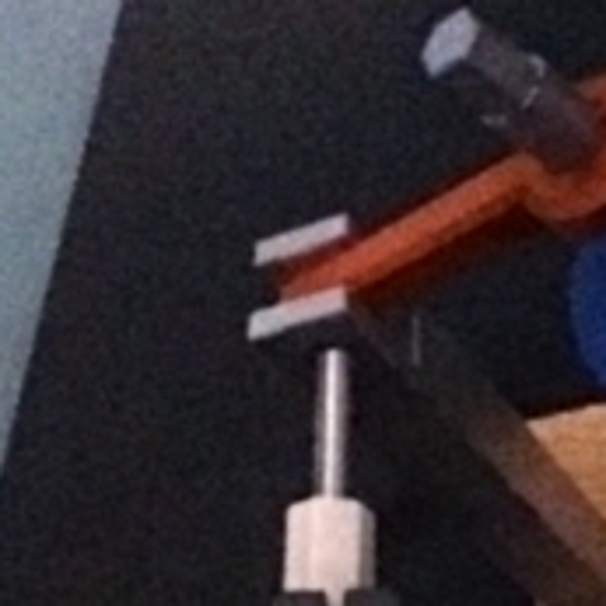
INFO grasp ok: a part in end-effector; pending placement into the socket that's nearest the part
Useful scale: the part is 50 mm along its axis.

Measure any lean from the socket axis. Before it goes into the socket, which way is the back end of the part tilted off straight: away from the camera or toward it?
The back end is tilted 8° away from the camera.

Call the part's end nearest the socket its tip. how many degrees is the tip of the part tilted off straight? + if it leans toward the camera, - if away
+8°

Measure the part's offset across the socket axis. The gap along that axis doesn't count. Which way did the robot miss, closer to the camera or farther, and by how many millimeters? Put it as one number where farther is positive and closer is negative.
-4 mm

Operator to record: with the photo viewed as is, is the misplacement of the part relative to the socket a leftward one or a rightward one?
Rightward
